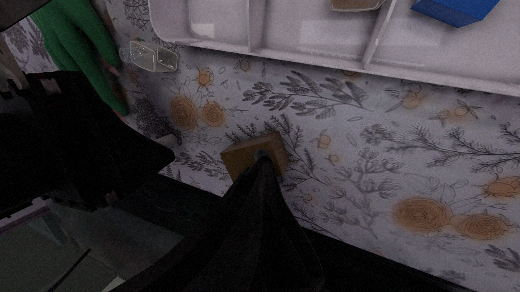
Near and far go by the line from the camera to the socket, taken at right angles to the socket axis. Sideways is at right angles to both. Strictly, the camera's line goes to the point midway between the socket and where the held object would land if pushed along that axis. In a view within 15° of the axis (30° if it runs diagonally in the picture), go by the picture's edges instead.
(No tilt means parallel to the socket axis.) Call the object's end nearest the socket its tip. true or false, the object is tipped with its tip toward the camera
false

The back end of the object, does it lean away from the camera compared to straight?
No

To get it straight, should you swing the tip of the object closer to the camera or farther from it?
closer

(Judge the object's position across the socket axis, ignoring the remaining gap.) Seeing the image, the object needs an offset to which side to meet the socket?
The left

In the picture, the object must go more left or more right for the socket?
More left

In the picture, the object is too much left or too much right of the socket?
Too much right

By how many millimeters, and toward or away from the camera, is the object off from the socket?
3 mm away from the camera.
